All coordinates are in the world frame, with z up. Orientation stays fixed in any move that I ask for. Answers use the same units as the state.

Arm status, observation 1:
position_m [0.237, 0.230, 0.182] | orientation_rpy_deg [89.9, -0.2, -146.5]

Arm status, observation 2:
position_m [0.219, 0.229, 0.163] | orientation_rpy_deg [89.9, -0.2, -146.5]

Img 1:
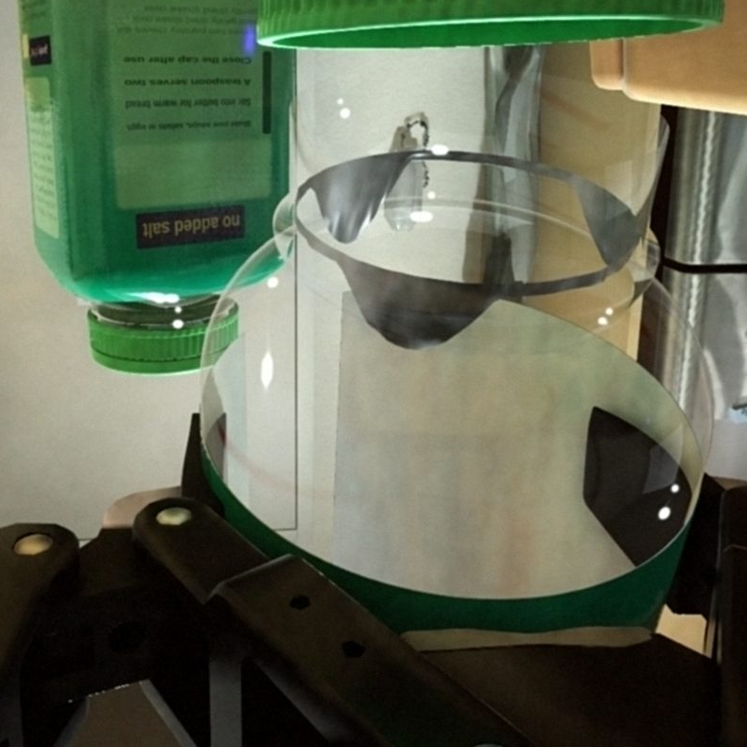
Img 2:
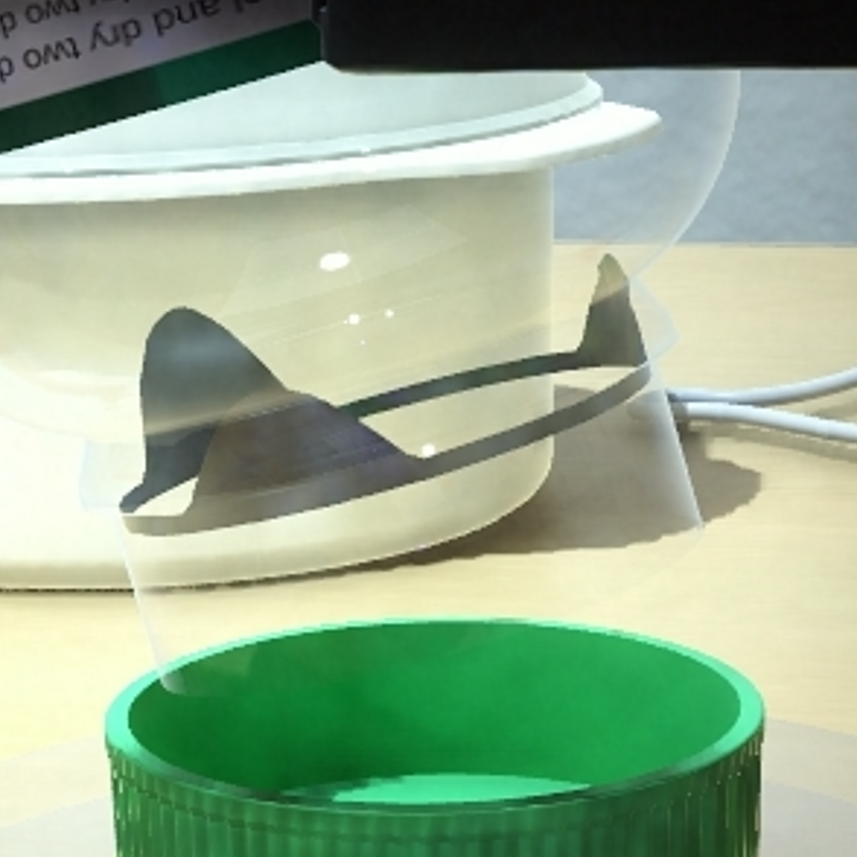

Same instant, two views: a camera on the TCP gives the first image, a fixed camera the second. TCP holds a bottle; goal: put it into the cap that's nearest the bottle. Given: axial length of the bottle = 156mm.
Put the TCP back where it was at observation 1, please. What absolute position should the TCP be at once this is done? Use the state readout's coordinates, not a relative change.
[0.237, 0.230, 0.182]
